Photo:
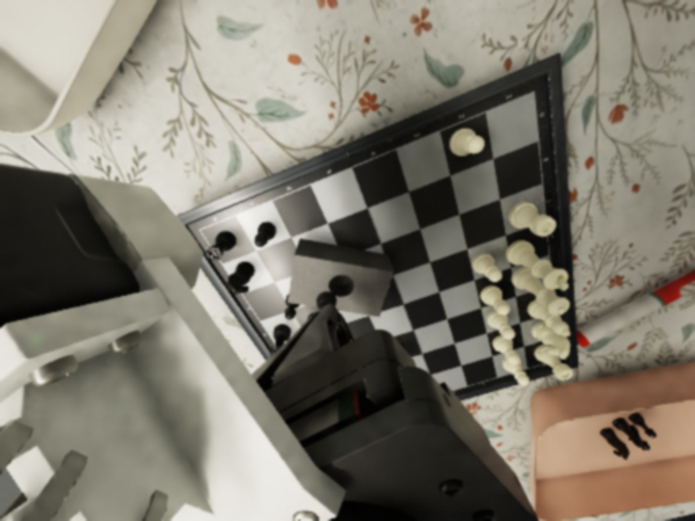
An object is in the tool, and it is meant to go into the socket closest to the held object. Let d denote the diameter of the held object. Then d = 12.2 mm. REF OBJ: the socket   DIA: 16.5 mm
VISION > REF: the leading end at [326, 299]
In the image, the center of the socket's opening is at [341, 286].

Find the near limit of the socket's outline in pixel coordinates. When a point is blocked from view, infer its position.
[341, 274]
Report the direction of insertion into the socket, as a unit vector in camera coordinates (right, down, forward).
[-0.02, -0.44, 0.90]
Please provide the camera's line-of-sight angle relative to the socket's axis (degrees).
31°
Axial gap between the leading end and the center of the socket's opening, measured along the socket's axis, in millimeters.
12.3 mm
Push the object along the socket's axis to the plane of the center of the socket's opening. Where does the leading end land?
[327, 288]
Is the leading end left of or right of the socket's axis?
Left
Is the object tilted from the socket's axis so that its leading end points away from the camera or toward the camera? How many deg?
Hard to tell from this view: probably between 18° toward and 15° away. I'd look again from closer, or from another side.
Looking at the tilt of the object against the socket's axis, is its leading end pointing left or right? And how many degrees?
Unclear from this view: probably between 15° left and 18° right. I'd look again from closer, or from another side.
